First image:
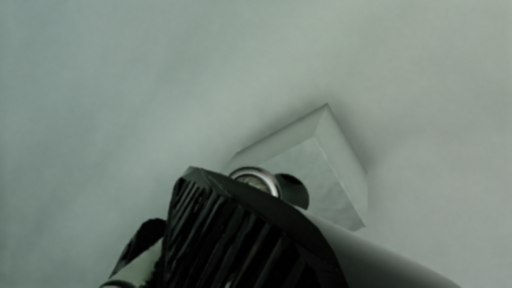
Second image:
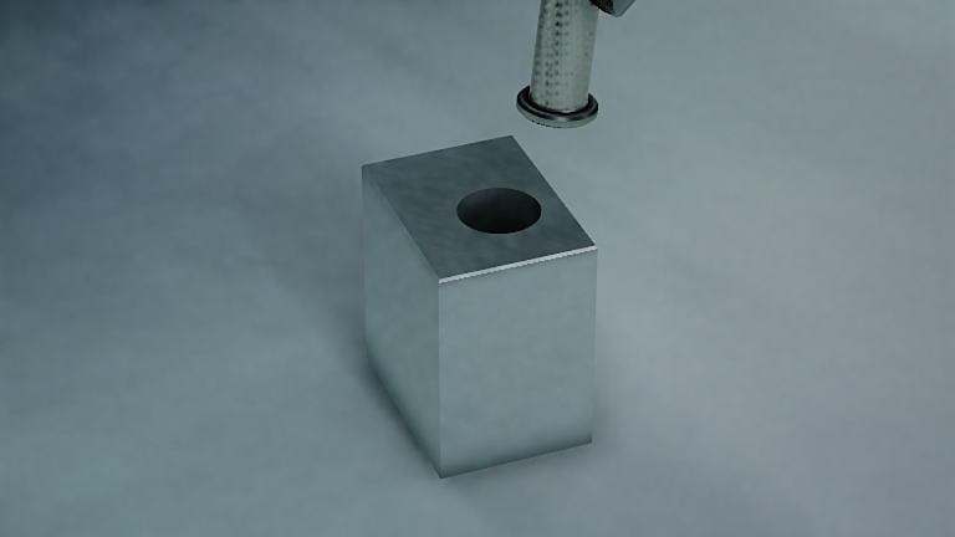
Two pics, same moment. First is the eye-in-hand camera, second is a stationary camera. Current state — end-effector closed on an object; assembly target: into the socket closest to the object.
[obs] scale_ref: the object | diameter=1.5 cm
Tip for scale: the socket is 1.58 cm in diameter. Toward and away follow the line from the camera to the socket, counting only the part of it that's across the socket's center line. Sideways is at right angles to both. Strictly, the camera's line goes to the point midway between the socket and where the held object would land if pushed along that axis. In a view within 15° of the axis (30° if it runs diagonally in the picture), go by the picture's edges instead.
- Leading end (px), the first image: (253, 194)
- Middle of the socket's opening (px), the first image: (282, 198)
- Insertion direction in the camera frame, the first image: [0.24, -0.29, 0.93]
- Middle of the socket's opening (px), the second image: (499, 210)
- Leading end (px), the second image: (556, 109)
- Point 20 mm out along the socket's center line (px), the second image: (499, 118)
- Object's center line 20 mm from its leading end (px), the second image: (569, 10)
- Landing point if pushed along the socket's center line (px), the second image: (555, 205)
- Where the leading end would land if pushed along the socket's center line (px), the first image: (270, 165)
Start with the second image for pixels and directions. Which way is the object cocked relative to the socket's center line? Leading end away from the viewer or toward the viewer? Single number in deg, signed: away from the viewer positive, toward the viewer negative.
-4
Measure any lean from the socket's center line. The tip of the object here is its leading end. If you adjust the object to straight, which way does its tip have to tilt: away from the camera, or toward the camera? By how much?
Away from the camera, 4 degrees
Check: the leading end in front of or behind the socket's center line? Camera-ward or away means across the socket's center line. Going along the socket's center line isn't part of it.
Behind
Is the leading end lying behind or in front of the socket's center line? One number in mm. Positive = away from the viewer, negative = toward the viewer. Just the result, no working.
2.0
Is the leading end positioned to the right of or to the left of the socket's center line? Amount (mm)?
Right, 10.5 mm
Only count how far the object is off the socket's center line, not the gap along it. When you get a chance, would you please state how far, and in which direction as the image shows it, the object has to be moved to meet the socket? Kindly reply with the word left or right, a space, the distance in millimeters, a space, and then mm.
left 10.5 mm
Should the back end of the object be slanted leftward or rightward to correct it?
It should be slanted leftward.
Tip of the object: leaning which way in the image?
Left
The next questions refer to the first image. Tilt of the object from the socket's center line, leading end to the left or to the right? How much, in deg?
Right, 6°
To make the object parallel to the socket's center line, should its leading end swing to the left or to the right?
Left
